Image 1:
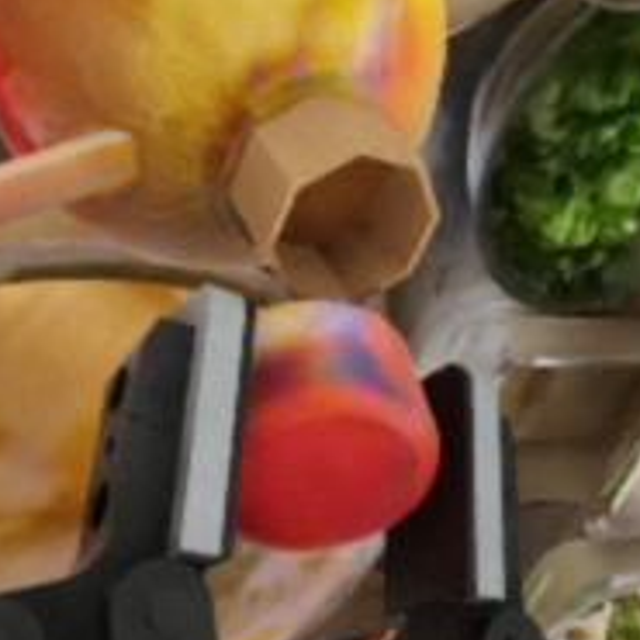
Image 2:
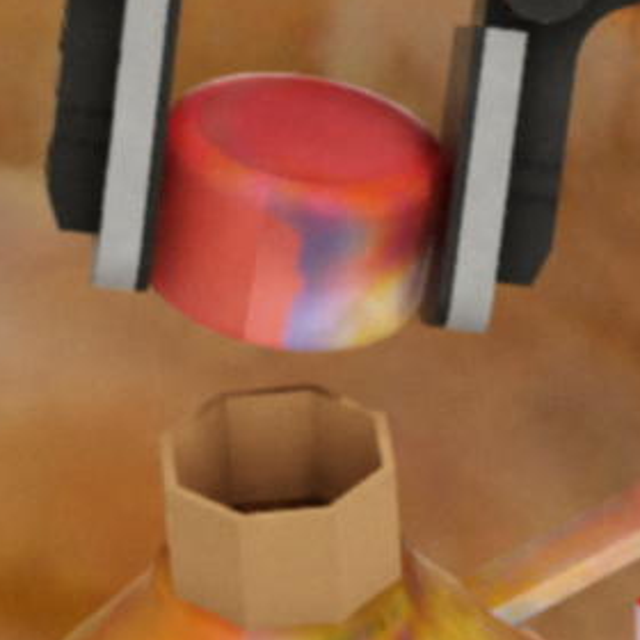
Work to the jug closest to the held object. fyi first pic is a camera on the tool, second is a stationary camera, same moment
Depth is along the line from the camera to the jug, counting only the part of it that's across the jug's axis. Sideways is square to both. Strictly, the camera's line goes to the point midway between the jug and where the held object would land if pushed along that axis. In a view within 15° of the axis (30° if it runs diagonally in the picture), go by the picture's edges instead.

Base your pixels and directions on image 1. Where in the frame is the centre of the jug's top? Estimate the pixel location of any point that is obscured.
[355, 234]
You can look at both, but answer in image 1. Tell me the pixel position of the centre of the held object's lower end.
[303, 383]
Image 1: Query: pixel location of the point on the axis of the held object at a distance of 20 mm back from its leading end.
[324, 474]
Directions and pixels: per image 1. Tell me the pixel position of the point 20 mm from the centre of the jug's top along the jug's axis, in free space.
[411, 310]
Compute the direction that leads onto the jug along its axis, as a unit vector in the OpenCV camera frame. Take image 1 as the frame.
[-0.43, -0.67, 0.61]
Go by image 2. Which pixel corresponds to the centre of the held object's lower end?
[280, 284]
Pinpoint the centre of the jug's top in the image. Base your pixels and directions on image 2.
[275, 450]
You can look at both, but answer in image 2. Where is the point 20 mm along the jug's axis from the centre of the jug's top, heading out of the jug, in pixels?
[267, 315]
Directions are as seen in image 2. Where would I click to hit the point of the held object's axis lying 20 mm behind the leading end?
[303, 144]
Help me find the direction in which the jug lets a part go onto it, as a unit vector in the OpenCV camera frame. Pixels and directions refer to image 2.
[0.08, 0.85, 0.52]
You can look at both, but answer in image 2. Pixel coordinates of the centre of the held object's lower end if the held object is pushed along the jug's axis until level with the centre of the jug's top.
[284, 342]
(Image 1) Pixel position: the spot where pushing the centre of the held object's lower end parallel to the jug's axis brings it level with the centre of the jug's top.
[284, 349]
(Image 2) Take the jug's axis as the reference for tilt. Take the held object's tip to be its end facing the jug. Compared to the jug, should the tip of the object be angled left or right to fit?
Right.
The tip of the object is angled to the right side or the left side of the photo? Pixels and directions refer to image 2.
It is angled to the left side.
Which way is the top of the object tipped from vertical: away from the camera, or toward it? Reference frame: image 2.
away
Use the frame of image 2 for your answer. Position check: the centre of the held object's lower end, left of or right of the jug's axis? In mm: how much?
right, 1.9 mm
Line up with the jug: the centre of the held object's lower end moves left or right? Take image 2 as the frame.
left
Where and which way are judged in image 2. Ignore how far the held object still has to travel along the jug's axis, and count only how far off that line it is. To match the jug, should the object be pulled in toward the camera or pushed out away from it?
Pulled in
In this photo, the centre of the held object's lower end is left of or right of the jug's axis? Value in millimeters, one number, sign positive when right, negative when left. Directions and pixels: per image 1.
-19.9
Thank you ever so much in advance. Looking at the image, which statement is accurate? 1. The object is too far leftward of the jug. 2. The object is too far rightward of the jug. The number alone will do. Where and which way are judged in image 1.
1
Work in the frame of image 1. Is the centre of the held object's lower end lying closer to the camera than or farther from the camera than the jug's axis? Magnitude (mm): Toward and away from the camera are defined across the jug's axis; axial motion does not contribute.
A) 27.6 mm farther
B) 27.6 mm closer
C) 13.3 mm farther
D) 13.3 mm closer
C
